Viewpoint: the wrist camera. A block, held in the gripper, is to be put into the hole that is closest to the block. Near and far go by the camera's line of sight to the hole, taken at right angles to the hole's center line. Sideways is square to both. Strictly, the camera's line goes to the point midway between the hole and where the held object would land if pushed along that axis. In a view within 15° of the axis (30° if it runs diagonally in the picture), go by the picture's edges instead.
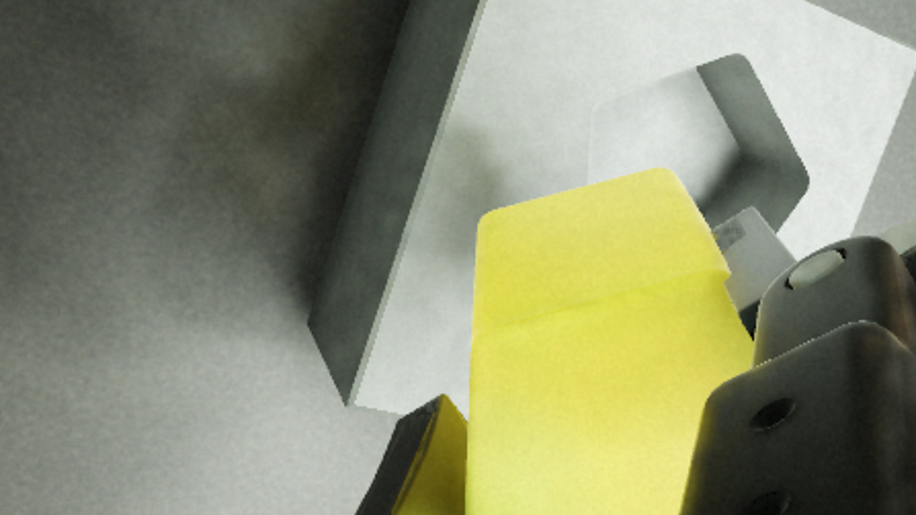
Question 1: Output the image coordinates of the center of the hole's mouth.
[693, 186]
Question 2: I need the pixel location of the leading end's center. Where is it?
[605, 308]
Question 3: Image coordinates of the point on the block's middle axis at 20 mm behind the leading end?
[621, 372]
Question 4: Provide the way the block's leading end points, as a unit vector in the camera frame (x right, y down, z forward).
[-0.09, -0.36, 0.93]
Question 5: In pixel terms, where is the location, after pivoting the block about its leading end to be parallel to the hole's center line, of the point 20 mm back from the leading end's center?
[670, 358]
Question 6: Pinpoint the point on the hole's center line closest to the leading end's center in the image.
[786, 227]
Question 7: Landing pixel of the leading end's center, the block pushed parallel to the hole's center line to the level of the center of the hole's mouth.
[535, 253]
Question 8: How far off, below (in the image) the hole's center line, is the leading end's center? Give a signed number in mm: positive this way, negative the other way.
22.2
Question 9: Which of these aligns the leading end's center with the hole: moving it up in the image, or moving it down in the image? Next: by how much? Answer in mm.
22.2 mm up
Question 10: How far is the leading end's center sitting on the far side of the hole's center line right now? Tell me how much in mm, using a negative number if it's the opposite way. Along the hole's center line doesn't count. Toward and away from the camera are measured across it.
-18.9
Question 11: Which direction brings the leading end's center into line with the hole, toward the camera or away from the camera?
Away
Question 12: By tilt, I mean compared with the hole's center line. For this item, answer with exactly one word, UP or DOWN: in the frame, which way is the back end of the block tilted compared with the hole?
DOWN
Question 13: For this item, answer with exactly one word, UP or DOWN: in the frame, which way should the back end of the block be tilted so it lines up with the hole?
UP
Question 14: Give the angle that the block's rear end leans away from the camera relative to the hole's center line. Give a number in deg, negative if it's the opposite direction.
-13
